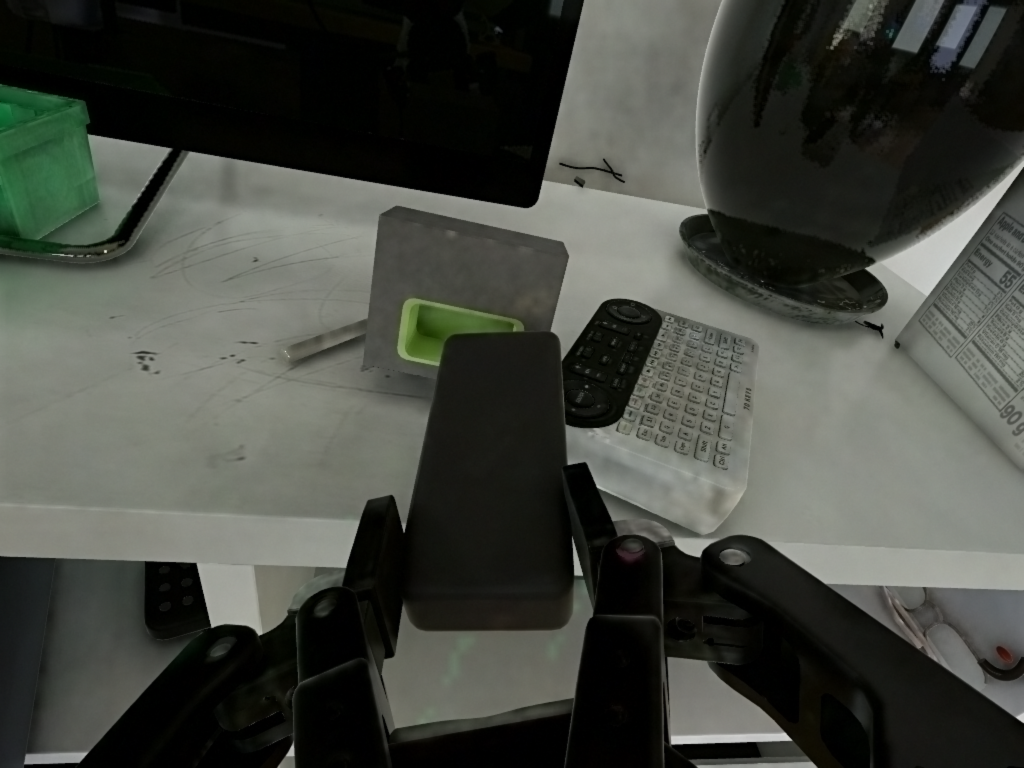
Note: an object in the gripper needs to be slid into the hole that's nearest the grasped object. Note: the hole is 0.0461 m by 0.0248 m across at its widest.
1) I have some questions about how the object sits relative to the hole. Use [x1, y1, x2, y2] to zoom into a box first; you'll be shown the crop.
[300, 240, 810, 750]
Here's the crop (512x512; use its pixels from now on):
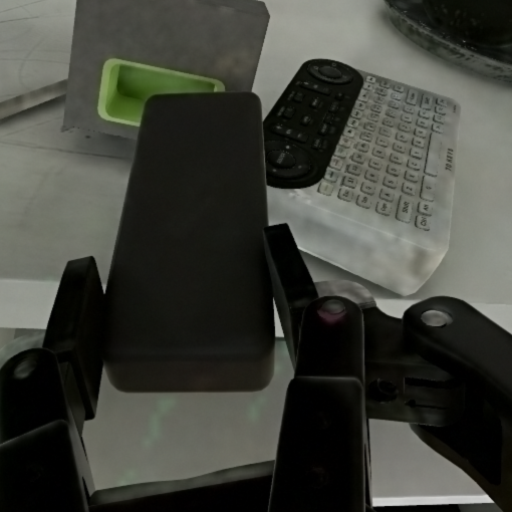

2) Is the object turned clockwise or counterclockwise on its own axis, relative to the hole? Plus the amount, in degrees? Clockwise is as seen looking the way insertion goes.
counterclockwise, 15 degrees

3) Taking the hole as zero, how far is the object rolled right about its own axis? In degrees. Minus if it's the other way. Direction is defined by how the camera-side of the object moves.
-15

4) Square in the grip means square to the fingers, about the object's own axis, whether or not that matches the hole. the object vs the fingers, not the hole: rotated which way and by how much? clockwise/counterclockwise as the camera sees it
clockwise, 3°

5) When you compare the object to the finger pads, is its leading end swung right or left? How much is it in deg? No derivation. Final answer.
right, 8 degrees

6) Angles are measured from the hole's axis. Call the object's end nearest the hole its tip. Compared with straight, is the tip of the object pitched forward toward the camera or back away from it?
The tip is pitched forward toward the camera.

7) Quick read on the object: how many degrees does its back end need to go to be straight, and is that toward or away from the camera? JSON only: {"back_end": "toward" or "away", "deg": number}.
{"back_end": "toward", "deg": 17}

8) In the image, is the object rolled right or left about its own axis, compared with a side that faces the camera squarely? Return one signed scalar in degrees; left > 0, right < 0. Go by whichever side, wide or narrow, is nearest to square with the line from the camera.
7

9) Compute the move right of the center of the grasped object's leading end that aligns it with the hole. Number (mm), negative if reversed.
-18.7

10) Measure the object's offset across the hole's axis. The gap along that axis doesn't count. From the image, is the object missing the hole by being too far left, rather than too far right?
No

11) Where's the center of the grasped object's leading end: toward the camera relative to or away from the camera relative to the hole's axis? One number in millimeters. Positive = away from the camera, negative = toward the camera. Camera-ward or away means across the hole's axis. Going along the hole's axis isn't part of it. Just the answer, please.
-4.6

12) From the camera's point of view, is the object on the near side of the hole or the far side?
The near side.

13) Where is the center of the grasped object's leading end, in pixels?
[204, 112]

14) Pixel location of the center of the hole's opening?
[160, 100]

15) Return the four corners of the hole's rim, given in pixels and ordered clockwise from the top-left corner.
[111, 61], [219, 84], [207, 136], [104, 115]

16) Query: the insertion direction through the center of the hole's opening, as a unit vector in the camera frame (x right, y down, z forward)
[0.01, -0.41, 0.91]

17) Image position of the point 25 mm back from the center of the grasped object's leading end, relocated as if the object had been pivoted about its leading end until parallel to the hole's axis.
[202, 137]

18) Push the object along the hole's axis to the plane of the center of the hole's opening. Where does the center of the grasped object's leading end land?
[205, 98]
